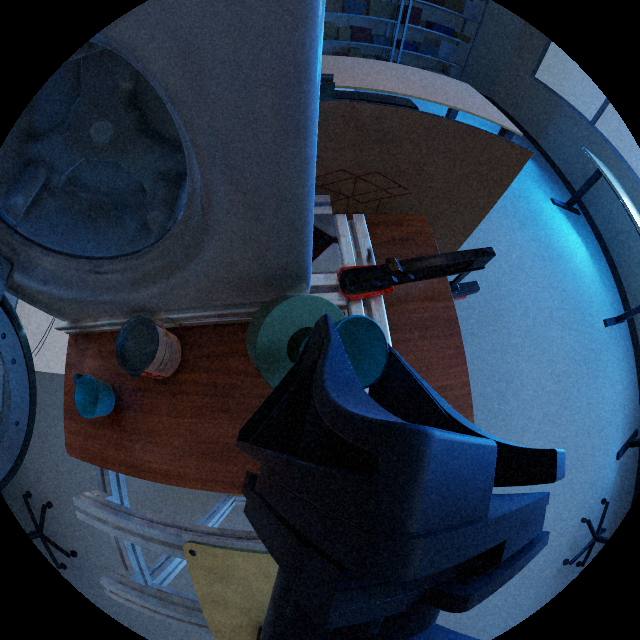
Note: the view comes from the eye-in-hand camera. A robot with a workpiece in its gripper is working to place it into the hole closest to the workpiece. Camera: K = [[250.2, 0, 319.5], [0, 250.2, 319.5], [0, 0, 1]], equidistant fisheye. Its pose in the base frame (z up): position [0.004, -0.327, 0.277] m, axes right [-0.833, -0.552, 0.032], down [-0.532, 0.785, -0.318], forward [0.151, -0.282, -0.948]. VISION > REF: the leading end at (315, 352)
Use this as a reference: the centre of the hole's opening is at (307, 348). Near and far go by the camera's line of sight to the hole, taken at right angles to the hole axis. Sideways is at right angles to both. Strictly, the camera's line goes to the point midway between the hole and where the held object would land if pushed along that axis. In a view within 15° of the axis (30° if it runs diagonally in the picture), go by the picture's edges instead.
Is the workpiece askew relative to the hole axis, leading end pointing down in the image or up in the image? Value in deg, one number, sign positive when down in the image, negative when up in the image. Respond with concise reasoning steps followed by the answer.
Leading end at (315, 352)
50 mm back along its center line: (356, 352)
If it were straight, that would be at (353, 372)
The difference has a component of 18.8 px up in the image
At about 1.87 px/mm, that's 18.8 / 1.87 = 10.1 mm
Its back end leans asin(10.1 / 50) = 12° that way, so its leading end points down in the image
Final answer: 12
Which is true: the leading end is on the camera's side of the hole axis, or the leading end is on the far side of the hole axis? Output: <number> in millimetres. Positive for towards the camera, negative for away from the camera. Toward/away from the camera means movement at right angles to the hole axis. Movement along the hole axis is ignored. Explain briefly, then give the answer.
Leading end at (315, 352), hole at (307, 348)
Gap along the axis ≈ 13.7 mm
Pushed straight in, it lands at (308, 348)
Its miss has a component of 0.7 px away from the camera
Scale that way ≈ 1.19 px/mm
Offset = 0.7 / 1.19 = 0.6 mm
Final answer: -0.6
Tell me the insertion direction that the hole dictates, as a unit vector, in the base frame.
[0.54, -0.10, -0.84]
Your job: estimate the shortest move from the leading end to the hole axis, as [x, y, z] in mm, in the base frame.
[0.5, 0.1, 0.3]
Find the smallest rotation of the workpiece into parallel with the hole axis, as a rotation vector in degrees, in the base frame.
[-9, -6, -5]
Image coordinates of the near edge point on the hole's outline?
(289, 338)
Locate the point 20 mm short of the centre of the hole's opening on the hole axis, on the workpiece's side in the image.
(318, 354)
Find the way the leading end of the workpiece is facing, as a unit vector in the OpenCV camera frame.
[-0.45, 0.11, 0.88]
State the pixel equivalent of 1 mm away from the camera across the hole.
1.2
